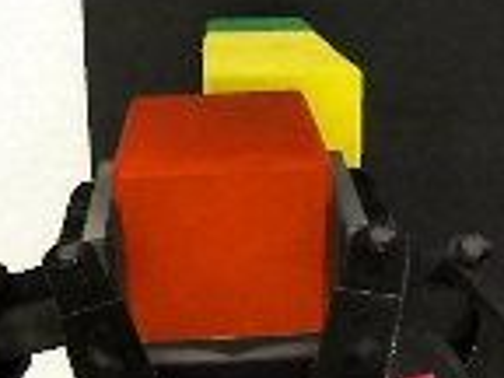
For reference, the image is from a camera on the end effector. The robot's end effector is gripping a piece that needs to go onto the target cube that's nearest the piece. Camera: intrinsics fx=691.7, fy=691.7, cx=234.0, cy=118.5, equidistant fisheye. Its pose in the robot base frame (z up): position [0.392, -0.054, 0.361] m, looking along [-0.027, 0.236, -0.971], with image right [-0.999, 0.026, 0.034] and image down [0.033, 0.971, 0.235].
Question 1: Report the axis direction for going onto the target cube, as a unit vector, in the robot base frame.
[0.00, 0.00, -1.00]
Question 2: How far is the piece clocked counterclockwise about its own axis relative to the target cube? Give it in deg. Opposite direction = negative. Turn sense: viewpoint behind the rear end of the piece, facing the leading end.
1
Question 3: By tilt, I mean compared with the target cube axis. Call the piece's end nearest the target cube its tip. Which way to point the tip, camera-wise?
Away from the camera.
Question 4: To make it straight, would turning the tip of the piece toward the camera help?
No
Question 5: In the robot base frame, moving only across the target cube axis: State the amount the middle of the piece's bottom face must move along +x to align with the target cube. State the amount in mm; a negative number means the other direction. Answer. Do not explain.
-20.4
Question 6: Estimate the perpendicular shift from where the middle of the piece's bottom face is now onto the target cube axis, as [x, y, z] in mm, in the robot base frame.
[-20.4, -2.8, 0.0]
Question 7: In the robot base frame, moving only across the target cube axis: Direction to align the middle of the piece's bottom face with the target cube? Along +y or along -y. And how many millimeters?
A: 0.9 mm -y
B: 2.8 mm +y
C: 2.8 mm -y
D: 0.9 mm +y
C
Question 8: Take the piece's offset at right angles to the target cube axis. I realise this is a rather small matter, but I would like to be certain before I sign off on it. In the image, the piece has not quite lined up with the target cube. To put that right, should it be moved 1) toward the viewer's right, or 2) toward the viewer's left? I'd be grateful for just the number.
1
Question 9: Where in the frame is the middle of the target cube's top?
(285, 148)
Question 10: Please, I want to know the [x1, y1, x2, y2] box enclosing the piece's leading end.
[131, 88, 302, 242]
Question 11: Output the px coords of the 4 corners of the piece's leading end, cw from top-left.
(131, 96), (302, 88), (301, 234), (146, 242)
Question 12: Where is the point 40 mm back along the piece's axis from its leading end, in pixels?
(224, 239)
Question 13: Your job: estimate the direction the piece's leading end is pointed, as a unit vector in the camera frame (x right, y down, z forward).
[-0.04, -0.36, 0.93]
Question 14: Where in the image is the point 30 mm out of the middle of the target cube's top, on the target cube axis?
(296, 178)
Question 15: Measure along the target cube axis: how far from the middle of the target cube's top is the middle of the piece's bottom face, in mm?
Hard to tell from this far: about 7 to 30 mm. A closer look would help.
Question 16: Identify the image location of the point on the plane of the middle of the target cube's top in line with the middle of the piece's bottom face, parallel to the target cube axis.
(220, 158)
